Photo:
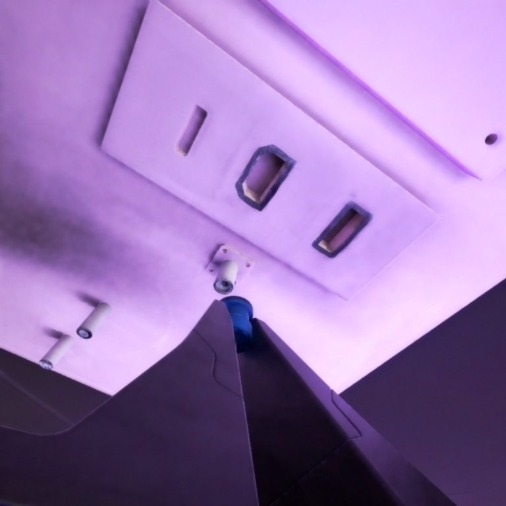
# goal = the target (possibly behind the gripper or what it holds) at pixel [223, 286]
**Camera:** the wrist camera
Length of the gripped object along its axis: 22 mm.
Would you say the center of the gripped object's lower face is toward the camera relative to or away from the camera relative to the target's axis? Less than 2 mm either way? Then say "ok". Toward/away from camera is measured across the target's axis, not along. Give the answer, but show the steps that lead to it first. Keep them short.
Leading end at (234, 309), target at (223, 286)
Gap along the axis ≈ 16.1 mm
Pushed straight on, it lands at (240, 283)
Its miss has a component of 7.6 px toward the camera
Scale that way ≈ 1.93 px/mm
Offset = 7.6 / 1.93 = 3.9 mm
Final answer: toward
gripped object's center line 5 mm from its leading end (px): (233, 319)
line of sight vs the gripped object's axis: 42 degrees
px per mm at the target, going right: 2.4
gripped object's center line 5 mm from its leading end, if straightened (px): (232, 319)
